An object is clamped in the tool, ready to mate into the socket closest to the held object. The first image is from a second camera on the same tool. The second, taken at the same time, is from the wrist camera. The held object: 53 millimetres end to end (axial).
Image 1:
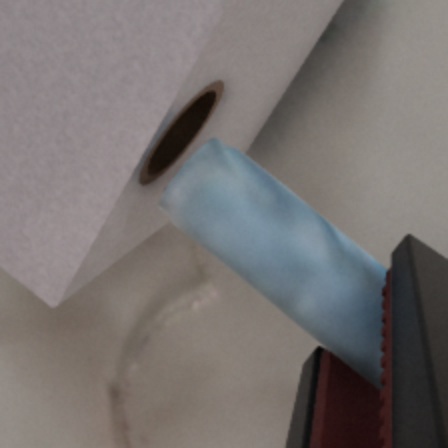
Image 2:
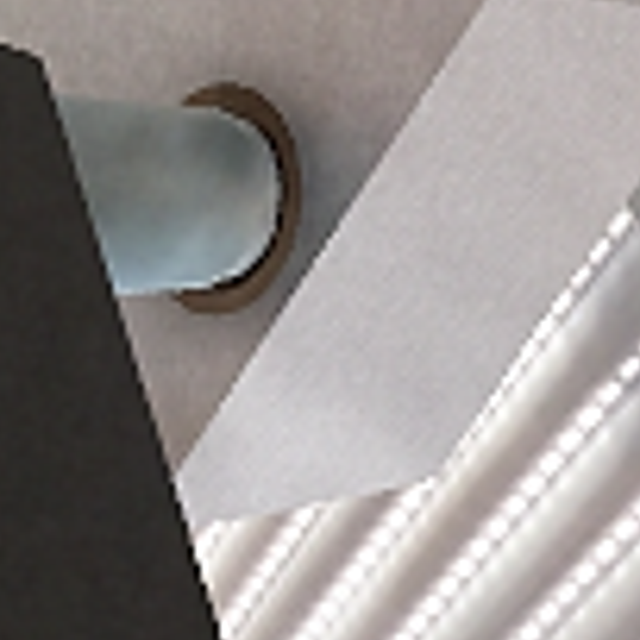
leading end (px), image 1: [184, 169]
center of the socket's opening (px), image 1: [182, 133]
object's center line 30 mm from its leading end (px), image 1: [334, 290]
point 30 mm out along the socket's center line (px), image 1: [331, 252]
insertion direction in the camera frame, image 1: [-0.78, -0.62, 0.00]
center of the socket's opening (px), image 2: [217, 197]
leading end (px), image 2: [223, 196]
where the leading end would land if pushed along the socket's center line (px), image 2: [252, 196]
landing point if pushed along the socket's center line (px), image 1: [164, 153]

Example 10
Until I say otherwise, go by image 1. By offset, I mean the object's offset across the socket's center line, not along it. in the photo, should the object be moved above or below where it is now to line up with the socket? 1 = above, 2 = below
1

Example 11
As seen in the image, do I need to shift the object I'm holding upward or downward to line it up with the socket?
upward
